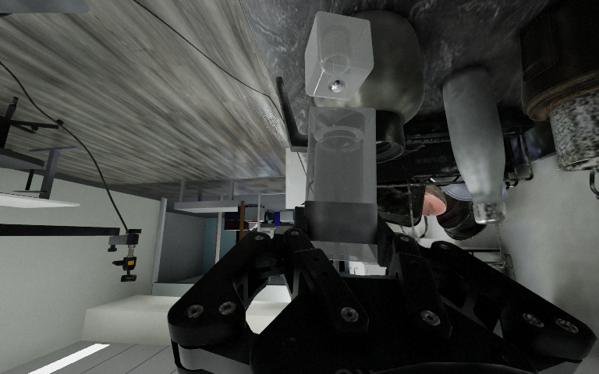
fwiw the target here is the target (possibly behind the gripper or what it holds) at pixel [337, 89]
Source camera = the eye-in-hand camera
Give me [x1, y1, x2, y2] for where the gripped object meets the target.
[260, 40, 410, 190]
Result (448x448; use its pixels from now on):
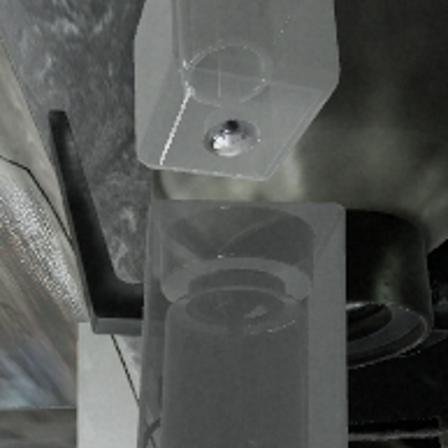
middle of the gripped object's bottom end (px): [236, 245]
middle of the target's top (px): [231, 147]
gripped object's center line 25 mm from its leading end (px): [234, 333]
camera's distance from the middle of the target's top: 21.7 cm
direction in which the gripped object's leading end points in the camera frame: [0.05, -0.98, 0.19]
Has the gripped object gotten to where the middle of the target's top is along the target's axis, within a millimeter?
no
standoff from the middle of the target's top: 33.9 mm
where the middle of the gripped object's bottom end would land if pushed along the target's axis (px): [230, 135]
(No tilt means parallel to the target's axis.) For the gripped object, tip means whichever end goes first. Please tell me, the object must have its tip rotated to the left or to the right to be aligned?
To the left.
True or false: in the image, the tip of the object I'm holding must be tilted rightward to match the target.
False
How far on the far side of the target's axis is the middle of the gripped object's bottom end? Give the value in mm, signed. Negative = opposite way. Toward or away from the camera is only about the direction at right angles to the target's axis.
-5.4
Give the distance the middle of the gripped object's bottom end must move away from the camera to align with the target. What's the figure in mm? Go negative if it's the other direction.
+5.4
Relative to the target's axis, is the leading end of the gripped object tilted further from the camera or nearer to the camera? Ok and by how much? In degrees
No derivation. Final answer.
1 degree nearer
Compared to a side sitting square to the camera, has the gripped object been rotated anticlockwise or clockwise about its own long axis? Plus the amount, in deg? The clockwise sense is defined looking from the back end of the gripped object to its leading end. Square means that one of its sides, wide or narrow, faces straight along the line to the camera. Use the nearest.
6 degrees clockwise
